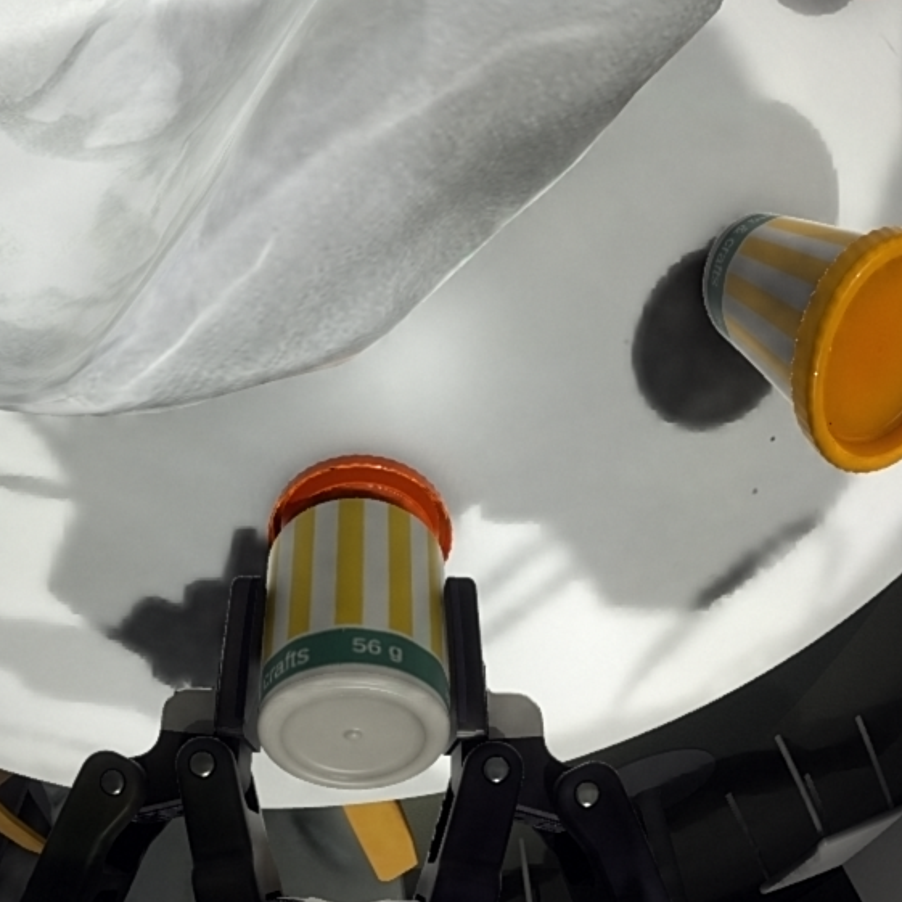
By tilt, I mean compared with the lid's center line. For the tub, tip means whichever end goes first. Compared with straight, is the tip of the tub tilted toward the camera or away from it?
The tip is tilted 4° away from the camera.
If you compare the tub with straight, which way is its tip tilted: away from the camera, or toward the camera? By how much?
Away from the camera, 4 degrees
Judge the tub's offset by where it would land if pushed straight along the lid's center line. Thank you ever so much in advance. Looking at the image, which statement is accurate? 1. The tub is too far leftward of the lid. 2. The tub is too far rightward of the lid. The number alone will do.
1
